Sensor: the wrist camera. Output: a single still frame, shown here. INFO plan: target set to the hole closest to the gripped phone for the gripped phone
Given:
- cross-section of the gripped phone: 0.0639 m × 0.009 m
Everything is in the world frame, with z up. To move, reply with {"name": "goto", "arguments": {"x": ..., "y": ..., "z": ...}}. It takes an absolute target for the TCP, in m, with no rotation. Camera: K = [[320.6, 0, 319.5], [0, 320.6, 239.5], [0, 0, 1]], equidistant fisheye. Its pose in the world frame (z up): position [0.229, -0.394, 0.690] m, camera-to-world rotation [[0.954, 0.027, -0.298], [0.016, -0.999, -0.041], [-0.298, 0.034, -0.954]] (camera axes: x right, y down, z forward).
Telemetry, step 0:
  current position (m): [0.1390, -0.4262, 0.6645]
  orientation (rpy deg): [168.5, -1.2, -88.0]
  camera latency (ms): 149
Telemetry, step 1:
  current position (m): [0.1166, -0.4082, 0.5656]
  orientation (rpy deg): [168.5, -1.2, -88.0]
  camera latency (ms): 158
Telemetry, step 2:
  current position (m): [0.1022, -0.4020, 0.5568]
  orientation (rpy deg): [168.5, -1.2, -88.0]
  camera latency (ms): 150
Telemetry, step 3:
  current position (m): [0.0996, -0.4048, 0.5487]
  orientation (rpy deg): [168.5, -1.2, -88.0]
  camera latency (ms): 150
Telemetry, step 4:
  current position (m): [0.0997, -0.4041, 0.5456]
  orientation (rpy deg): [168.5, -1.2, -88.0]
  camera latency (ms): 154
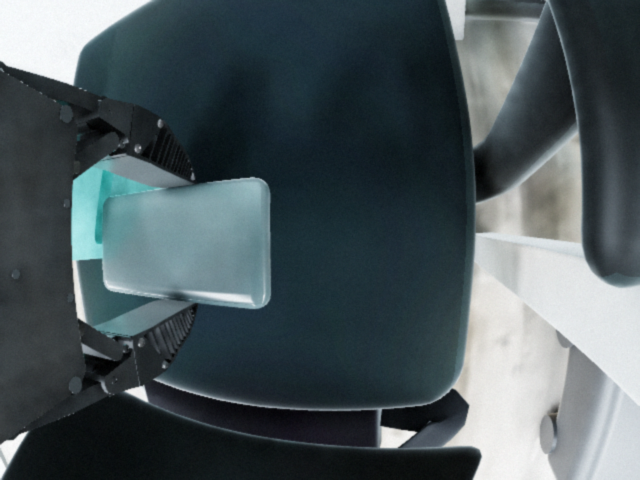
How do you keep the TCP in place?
{"name": "goto", "arguments": {"x": 0.0997, "y": -0.4041, "z": 0.5456}}

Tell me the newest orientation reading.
[168.5, -1.2, -88.0]

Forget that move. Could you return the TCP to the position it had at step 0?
{"name": "goto", "arguments": {"x": 0.1390, "y": -0.4262, "z": 0.6645}}
